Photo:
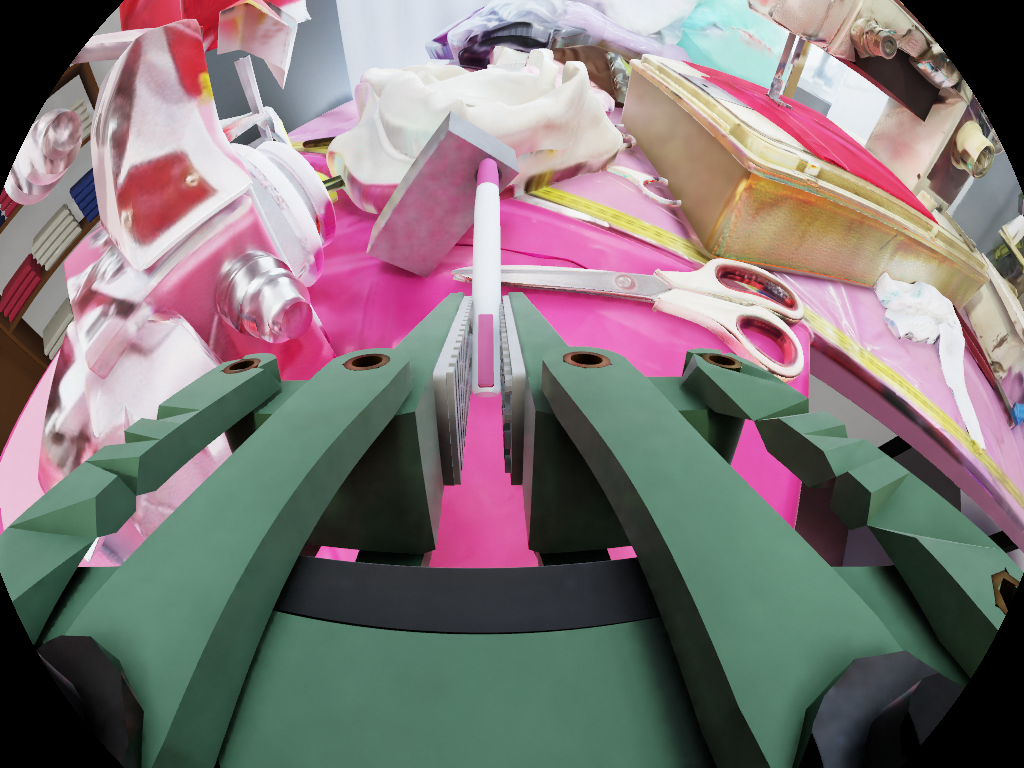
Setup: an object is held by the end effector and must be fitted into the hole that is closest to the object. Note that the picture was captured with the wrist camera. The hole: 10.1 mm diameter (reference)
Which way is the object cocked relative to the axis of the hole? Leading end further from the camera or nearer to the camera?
Nearer
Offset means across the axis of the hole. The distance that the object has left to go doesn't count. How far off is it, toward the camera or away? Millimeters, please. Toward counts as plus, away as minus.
+7 mm
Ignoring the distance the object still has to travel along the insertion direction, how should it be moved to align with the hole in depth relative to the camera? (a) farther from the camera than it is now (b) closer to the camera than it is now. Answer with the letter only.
a
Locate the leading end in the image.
(488, 161)
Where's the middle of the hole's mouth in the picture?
(488, 175)
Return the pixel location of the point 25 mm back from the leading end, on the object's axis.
(487, 205)
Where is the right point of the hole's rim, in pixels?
(500, 174)
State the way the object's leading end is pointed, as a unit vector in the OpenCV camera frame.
[-0.02, -0.96, 0.26]
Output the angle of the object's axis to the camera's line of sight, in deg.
41°
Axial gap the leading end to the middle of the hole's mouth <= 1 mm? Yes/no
Yes
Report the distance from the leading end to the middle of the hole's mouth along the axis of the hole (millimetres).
1 mm
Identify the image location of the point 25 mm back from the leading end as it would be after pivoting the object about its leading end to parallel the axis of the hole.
(491, 192)
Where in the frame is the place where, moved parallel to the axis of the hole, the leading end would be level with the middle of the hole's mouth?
(488, 161)
